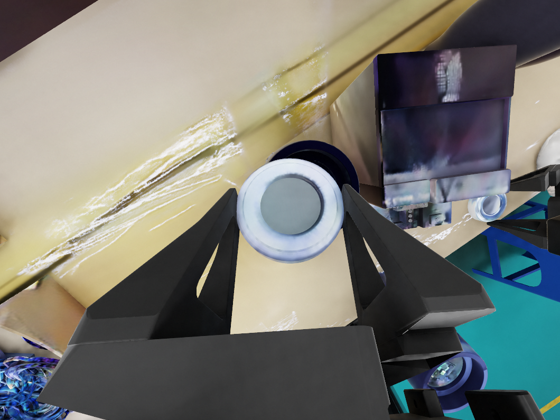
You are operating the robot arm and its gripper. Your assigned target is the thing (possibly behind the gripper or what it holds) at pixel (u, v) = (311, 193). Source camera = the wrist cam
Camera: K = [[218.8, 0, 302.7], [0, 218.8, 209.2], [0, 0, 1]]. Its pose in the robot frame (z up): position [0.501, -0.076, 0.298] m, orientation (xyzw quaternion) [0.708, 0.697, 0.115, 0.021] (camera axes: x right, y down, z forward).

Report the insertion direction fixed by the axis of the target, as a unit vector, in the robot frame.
[0.00, 0.00, -1.00]

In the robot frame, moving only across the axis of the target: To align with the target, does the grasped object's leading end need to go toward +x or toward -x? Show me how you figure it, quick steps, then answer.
Move to the right ≈ 17.0 mm, along [0.00, 1.00, 0.00]
Move toward the bottom of the picture ≈ -8.7 mm, along [1.00, 0.00, 0.00]
x: 17.0 × 0.0 + -8.7 × 1.0 = -8.7 mm
=> -x

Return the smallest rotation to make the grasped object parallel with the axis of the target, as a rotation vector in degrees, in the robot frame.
[-4, 30, 0]

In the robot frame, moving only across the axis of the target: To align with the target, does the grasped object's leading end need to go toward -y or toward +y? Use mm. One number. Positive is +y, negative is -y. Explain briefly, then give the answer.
Move to the right ≈ 17.0 mm, along [0.00, 1.00, 0.00]
Move toward the bottom of the picture ≈ -8.7 mm, along [1.00, 0.00, 0.00]
y: 17.0 × 1.0 + -8.7 × 0.0 = 17.0 mm
=> 17.0

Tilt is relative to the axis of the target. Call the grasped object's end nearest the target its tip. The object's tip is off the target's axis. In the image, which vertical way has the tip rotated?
Down

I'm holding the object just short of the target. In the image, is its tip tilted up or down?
Down

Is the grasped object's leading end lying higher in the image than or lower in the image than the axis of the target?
lower

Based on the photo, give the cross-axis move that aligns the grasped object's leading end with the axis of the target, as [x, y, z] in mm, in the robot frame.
[-8.7, 17.1, 0.0]

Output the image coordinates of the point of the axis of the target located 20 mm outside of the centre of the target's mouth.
(316, 196)

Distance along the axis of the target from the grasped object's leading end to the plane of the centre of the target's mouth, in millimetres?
Hard to tell when looking along the axis: roughly 18 to 35 mm. A side view would help.

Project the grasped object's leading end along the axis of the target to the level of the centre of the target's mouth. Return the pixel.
(287, 205)

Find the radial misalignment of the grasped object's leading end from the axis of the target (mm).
19.2
